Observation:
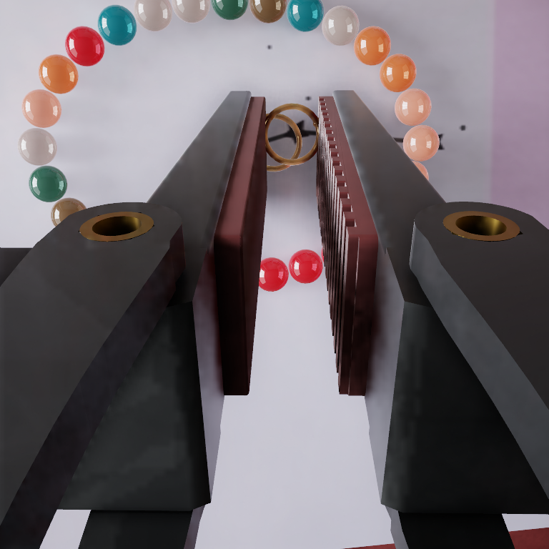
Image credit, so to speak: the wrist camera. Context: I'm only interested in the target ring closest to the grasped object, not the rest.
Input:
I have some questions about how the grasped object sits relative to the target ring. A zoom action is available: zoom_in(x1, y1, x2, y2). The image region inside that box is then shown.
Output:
zoom_in(210, 60, 390, 240)
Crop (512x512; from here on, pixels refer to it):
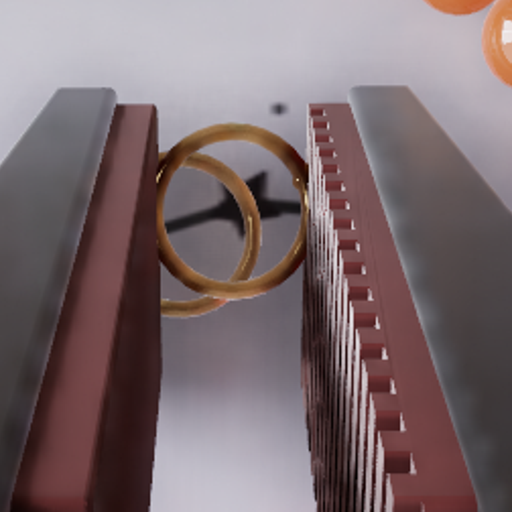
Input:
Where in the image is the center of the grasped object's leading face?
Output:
(236, 209)
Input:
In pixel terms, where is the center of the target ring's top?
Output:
(177, 229)
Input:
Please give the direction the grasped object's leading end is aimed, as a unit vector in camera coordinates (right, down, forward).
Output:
[0.02, -0.24, 0.97]
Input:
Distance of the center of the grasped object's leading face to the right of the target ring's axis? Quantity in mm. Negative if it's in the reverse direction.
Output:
4
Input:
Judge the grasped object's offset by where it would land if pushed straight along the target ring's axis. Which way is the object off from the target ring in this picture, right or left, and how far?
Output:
Right, 4 mm
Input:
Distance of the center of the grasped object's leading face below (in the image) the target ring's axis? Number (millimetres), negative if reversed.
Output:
-1
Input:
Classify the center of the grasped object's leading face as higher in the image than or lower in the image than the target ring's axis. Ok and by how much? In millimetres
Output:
Higher, 1 mm
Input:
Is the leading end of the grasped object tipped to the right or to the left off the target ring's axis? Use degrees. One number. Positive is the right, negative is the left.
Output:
5
